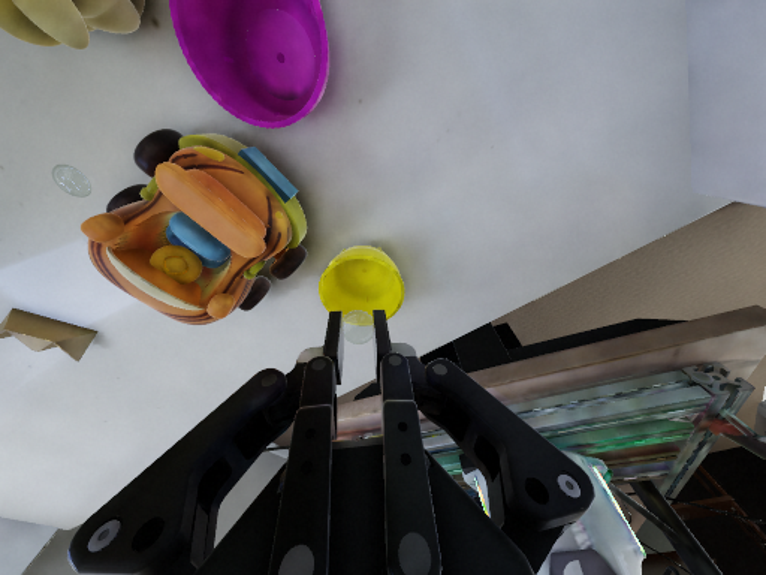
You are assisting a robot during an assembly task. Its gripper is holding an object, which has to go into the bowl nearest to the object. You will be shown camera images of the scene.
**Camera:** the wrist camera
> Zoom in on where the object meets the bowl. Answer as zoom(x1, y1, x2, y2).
zoom(250, 210, 410, 370)
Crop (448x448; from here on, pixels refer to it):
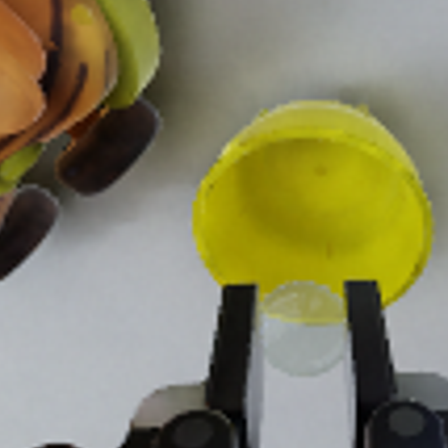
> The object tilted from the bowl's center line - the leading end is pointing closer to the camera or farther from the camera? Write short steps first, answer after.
Leading end at (304,325)
10 mm back along its center line: (303,341)
If it were straight, that would be at (299,358)
The difference has a component of 14.6 px closer to the camera
At about 3.45 px/mm, that's 14.6 / 3.45 = 4.2 mm
Its rear end leans asin(4.2 / 10) = 25° that way, so its leading end points farther from the camera
=> Farther
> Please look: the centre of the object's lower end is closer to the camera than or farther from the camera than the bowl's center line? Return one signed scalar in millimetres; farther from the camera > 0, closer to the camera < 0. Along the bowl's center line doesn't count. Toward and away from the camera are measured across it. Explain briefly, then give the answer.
Leading end at (304,325), bowl at (313,238)
Gap along the axis ≈ 23.0 mm
Pushed straight in, it lands at (311,262)
Its miss has a component of 24.2 px farther from the camera
Scale that way ≈ 3.24 px/mm
Offset = 24.2 / 3.24 = 7.5 mm
=> 7.5
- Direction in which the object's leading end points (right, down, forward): [-0.09, -0.16, 0.98]
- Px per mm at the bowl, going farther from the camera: 3.3
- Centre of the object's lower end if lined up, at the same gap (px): (305,300)
